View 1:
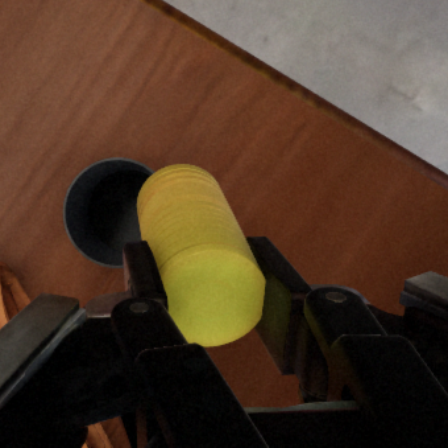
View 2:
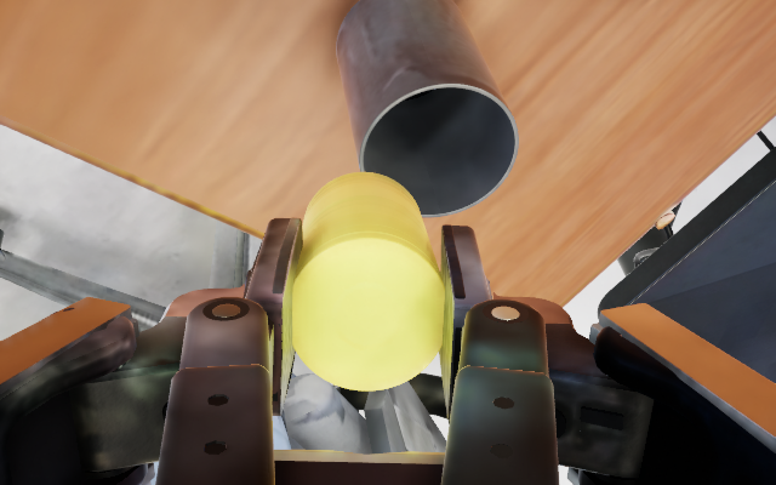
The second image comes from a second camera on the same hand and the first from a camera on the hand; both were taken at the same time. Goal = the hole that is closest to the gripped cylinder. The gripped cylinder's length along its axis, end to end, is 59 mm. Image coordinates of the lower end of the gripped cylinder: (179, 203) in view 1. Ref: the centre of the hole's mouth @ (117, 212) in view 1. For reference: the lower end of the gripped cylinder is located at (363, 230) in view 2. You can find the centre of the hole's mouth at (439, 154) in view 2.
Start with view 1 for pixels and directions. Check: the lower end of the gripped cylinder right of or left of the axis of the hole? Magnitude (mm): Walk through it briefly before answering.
Leading end at (179, 203), hole at (117, 212)
Gap along the axis ≈ 25.7 mm
Pushed straight in, it lands at (178, 203)
Its miss has a component of 61.7 px right
Scale that way ≈ 2.56 px/mm
Offset = 61.7 / 2.56 = 24.1 mm
Final answer: right, 24.1 mm
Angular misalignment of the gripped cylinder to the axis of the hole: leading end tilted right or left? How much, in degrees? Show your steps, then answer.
Leading end at (179, 203)
50 mm back along its center line: (204, 281)
If it were straight, that would be at (180, 203)
The difference has a component of 24.1 px right
At about 3.81 px/mm, that's 24.1 / 3.81 = 6.3 mm
Its tail end leans asin(6.3 / 50) = 7° that way, so its leading end points left
Final answer: left, 7°
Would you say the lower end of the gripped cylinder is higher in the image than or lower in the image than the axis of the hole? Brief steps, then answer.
Leading end at (179, 203), hole at (117, 212)
Gap along the axis ≈ 25.7 mm
Pushed straight in, it lands at (178, 203)
Its miss has a component of 9.5 px up in the image
Scale that way ≈ 2.55 px/mm
Offset = 9.5 / 2.55 = 3.7 mm
Final answer: higher
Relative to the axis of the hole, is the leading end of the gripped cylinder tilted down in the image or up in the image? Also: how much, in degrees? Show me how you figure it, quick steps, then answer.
Leading end at (179, 203)
50 mm back along its center line: (204, 281)
If it were straight, that would be at (180, 203)
The difference has a component of 78.8 px down in the image
At about 3.76 px/mm, that's 78.8 / 3.76 = 21.0 mm
Its tail end leans asin(21.0 / 50) = 25° that way, so its leading end points up in the image
Final answer: up, 25°
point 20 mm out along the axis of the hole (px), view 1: (111, 213)
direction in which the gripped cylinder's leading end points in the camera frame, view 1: [0.00, -0.43, 0.90]
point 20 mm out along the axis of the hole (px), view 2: (455, 200)
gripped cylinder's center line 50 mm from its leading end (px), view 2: (366, 299)
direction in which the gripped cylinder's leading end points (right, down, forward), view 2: [-0.04, -0.28, 0.96]
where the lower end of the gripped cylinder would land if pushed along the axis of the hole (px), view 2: (350, 169)
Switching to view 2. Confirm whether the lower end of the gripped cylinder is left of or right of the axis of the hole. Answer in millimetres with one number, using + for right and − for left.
-24.2
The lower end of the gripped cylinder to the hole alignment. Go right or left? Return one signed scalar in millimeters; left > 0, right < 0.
-24.2
